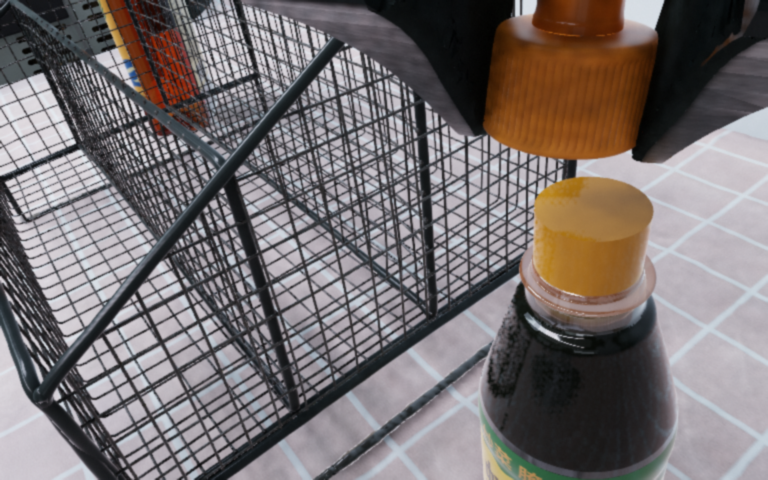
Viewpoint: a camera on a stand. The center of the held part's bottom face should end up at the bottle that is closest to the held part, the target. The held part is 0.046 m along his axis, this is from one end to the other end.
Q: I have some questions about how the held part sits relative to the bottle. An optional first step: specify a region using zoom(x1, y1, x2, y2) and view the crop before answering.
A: zoom(340, 0, 720, 380)
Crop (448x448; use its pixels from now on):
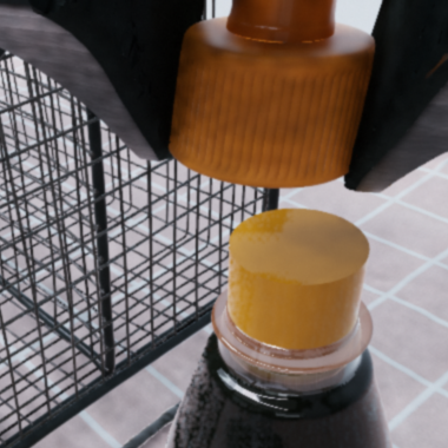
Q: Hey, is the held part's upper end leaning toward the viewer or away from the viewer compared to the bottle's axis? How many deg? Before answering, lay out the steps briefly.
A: Leading end at (258, 150)
20 mm back along its center line: (278, 32)
If it were straight, that would be at (264, 36)
The difference has a component of 5.0 px away from the viewer
At about 2.23 px/mm, that's 5.0 / 2.23 = 2.2 mm
Its upper end leans asin(2.2 / 20) = 6° that way, so its leading end points toward the viewer
Answer: Away, 6 deg
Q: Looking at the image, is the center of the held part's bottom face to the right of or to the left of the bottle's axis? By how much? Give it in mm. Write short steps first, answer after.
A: Leading end at (258, 150), bottle at (296, 243)
Gap along the axis ≈ 20.4 mm
Pushed straight on, it lands at (254, 246)
Its miss has a component of 42.5 px to the left
Scale that way ≈ 5.47 px/mm
Offset = 42.5 / 5.47 = 7.8 mm
Answer: Left, 7.8 mm
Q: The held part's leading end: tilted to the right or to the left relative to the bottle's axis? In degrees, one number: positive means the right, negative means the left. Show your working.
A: Leading end at (258, 150)
20 mm back along its center line: (278, 32)
If it were straight, that would be at (264, 36)
The difference has a component of 13.1 px to the right
At about 6.62 px/mm, that's 13.1 / 6.62 = 2.0 mm
Its upper end leans asin(2.0 / 20) = 6° that way, so its leading end points to the left
Answer: -6
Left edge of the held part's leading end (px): (168, 141)
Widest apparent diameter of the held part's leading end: 189 px
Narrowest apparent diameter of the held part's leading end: 68 px
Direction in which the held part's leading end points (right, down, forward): [0.01, 0.84, 0.54]
